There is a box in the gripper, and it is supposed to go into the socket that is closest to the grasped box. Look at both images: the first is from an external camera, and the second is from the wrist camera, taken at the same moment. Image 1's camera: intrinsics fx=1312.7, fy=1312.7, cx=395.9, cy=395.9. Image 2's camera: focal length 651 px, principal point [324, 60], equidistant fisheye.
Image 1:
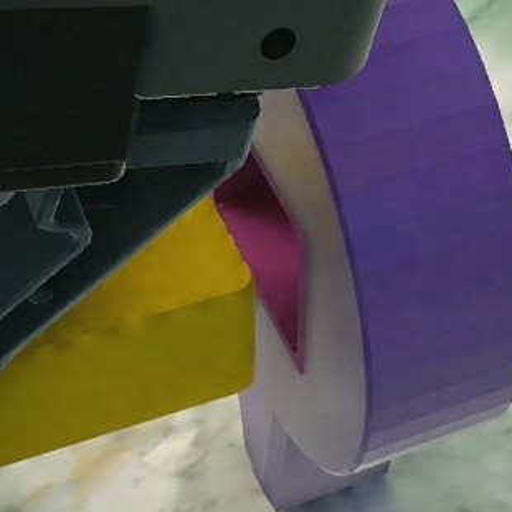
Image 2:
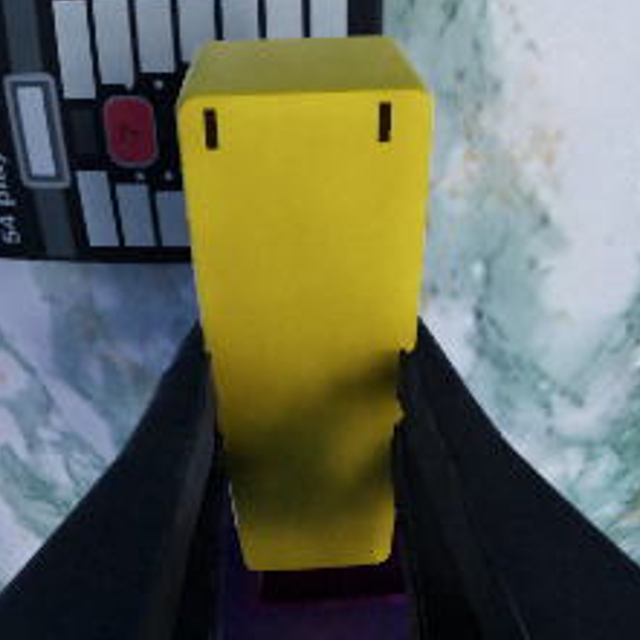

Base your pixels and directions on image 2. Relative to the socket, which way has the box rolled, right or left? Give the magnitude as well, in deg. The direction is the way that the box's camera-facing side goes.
Right, 1°
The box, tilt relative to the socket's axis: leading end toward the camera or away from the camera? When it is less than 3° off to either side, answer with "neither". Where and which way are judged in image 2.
neither
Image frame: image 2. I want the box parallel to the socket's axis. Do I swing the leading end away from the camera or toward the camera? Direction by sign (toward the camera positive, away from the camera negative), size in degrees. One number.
1
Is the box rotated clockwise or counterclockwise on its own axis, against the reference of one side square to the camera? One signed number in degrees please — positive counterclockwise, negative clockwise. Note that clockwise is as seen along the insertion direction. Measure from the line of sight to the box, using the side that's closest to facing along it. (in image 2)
3
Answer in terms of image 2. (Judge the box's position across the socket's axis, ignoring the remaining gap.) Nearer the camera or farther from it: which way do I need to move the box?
Nearer the camera.
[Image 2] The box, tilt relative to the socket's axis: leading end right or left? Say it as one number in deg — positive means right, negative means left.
0
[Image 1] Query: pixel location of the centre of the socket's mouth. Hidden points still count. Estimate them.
[252, 219]
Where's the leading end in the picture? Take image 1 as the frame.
[221, 264]
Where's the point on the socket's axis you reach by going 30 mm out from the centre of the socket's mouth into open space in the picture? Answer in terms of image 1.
[39, 279]
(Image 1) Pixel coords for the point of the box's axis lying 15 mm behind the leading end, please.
[116, 293]
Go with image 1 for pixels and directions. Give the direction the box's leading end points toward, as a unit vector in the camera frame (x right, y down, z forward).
[0.90, -0.29, 0.32]
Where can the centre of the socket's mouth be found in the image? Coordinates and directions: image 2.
[332, 552]
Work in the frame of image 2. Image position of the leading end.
[314, 528]
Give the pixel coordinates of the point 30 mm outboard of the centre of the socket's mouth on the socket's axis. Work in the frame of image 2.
[331, 476]
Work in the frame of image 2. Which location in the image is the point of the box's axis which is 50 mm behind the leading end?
[309, 376]
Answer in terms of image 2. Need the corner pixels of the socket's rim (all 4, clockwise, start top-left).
[257, 511], [397, 502], [415, 591], [258, 602]
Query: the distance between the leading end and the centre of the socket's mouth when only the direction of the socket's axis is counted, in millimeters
6.1 mm
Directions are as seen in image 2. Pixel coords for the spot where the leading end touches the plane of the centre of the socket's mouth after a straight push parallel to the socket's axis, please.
[314, 541]
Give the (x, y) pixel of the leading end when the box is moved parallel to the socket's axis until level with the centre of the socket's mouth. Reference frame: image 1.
[262, 252]
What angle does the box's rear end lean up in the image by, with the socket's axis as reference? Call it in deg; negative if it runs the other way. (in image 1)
1
